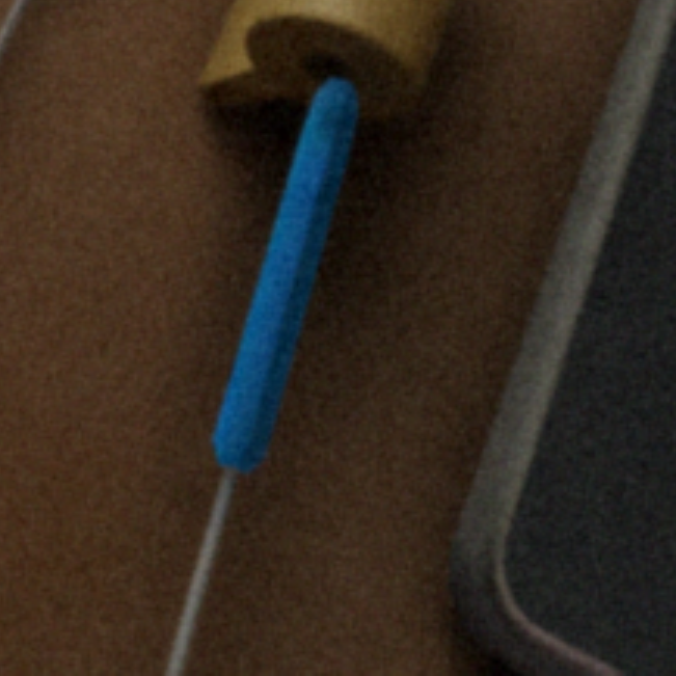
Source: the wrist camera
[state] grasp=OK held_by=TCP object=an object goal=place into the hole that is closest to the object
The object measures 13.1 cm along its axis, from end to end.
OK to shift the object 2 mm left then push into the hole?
Not yet. Swing the object's back end 5.1° left and 4.7° towards the camera, pivoting on its leading end. Then make that move, and slide it straight in.
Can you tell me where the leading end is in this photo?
[342, 83]
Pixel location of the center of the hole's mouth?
[329, 70]
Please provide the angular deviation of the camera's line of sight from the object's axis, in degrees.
66.3°
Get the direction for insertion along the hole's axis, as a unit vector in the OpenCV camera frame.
[0.37, -0.80, 0.48]
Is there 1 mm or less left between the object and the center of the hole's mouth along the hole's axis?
yes
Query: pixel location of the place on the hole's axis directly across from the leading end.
[327, 75]
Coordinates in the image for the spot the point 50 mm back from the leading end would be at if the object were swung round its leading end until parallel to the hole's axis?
[181, 491]
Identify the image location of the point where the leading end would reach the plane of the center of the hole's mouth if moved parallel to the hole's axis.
[344, 78]
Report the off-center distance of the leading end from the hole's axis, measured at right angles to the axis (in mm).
2 mm
